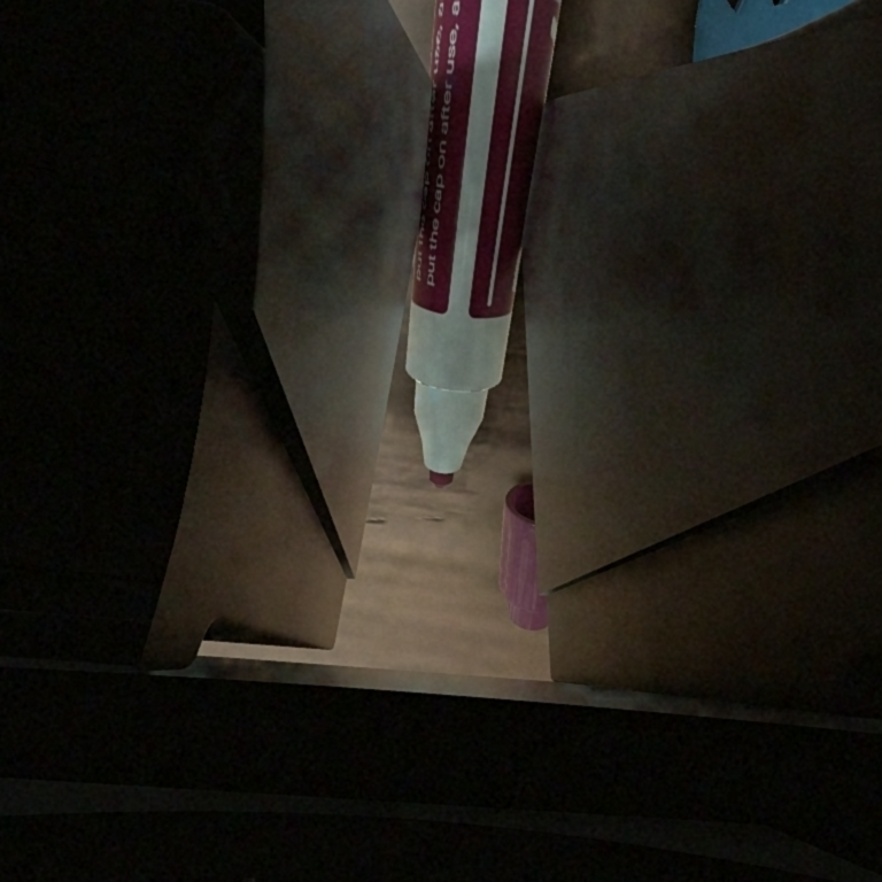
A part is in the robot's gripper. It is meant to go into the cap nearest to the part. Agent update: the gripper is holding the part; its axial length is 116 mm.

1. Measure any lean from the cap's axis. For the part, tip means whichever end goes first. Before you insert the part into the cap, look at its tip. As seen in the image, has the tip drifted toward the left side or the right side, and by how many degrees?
The left side, 3.9 degrees
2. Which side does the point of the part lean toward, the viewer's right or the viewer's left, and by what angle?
The viewer's left, 3.9°
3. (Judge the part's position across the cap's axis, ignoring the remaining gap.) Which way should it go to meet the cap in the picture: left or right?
Right
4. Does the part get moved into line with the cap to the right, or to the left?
right
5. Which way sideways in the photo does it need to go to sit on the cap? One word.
right
